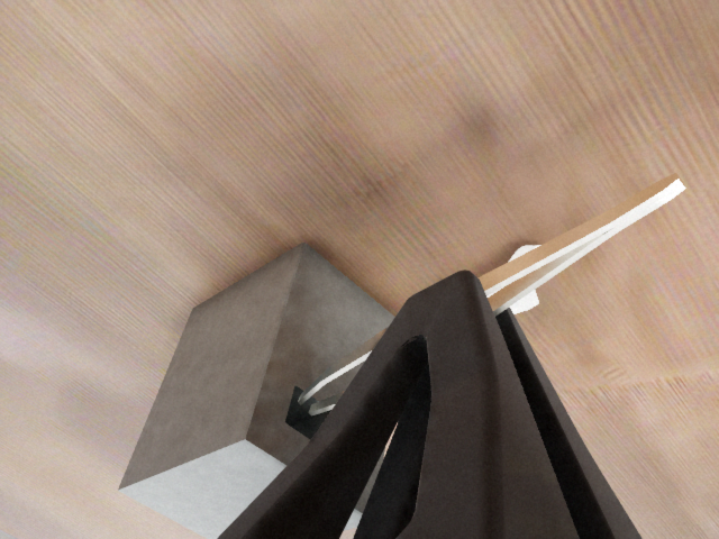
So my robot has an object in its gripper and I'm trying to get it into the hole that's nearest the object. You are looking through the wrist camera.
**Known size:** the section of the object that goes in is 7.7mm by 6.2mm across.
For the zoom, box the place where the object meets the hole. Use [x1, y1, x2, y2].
[260, 320, 390, 450]
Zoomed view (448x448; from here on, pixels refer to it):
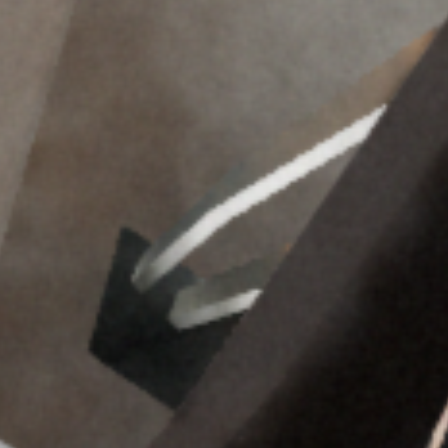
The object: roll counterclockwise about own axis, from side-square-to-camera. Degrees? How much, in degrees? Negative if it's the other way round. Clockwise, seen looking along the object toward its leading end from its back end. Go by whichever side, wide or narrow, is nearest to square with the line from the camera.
+23.5
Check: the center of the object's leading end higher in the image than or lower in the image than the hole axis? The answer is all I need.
higher
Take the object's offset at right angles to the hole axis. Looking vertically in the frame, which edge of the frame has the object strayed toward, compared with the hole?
The top edge
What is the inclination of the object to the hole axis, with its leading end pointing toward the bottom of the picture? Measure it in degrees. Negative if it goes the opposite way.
+7.0
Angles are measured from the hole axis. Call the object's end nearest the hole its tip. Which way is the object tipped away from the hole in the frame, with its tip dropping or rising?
dropping
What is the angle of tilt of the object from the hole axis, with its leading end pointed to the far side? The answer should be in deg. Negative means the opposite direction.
-6.3
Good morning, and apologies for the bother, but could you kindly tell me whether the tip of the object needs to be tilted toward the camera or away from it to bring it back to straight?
Away
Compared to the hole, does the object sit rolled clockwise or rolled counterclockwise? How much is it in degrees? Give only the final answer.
clockwise, 14.5 deg
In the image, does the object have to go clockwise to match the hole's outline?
No.
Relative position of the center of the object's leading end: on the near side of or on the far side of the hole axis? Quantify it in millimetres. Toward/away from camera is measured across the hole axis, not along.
near side, 0.9 mm
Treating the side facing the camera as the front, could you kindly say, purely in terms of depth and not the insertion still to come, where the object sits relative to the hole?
In front of it
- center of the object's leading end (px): [160, 292]
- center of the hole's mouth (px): [169, 330]
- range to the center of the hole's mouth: 16.0 cm
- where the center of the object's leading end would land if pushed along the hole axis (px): [145, 298]
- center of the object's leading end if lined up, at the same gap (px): [184, 324]
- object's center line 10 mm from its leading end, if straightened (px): [279, 243]
